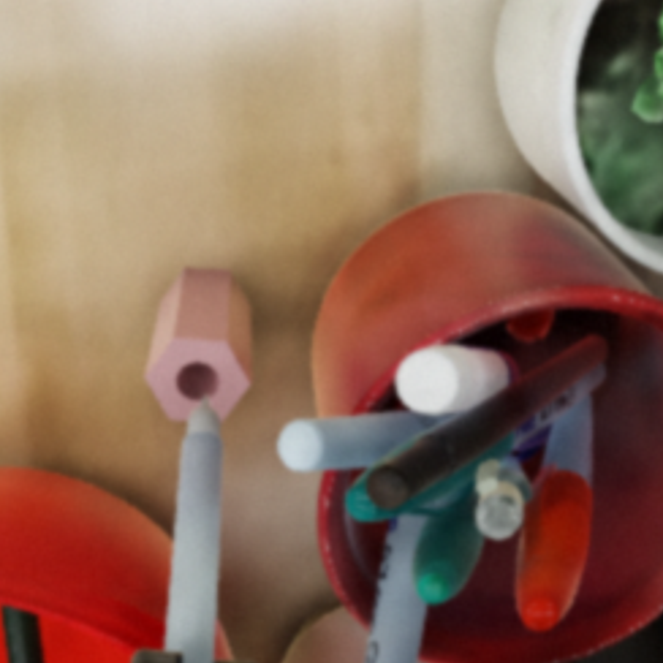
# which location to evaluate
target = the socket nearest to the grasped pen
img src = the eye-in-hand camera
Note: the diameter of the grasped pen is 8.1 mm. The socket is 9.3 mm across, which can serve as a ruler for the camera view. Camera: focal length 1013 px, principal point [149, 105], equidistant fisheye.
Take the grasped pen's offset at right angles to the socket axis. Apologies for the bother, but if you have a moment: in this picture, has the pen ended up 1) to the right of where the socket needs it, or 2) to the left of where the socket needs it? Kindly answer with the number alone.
1
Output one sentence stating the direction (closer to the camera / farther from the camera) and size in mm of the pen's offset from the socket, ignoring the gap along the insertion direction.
The pen is 2.1 mm closer to the camera.
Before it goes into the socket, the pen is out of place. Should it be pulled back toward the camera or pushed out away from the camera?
Pushed out
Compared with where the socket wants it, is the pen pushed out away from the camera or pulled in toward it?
Pulled in
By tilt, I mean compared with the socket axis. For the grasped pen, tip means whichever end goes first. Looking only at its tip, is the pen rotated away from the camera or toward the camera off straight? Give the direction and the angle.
Toward the camera, 18°
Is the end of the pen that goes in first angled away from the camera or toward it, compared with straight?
toward
